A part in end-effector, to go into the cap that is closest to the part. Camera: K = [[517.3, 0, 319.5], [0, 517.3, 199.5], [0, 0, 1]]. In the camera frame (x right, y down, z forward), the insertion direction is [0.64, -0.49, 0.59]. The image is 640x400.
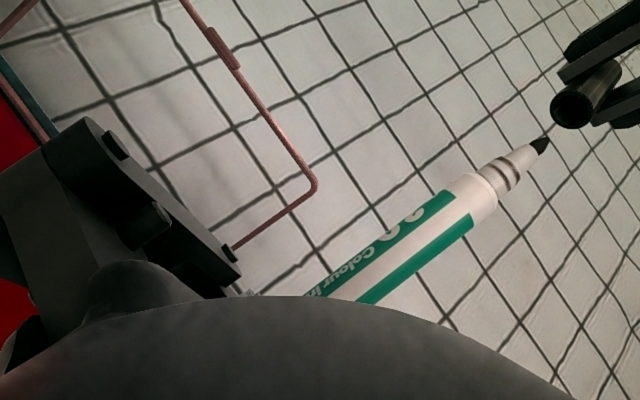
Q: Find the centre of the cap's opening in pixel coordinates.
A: (570, 110)

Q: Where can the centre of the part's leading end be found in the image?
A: (548, 138)

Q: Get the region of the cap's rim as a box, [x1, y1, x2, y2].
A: [553, 95, 588, 126]

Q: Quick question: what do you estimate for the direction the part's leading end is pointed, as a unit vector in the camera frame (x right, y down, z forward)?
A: [0.80, -0.59, 0.11]

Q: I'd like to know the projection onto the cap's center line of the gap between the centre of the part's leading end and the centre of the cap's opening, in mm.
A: 32 mm

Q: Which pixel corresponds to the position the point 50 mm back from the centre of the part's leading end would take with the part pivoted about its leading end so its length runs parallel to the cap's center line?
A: (483, 212)

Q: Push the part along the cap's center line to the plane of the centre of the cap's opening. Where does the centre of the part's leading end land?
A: (579, 103)

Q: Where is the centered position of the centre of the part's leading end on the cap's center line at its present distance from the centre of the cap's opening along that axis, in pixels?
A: (538, 146)

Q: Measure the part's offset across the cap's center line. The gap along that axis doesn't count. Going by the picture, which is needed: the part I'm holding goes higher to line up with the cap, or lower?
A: lower

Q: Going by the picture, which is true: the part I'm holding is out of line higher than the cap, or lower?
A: higher

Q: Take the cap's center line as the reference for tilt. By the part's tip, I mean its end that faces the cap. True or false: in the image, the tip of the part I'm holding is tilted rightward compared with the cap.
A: True

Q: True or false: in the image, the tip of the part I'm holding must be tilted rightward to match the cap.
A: False

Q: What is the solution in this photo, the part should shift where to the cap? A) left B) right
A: A

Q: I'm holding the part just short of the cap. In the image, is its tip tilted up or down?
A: Up

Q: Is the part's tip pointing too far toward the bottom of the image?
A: No
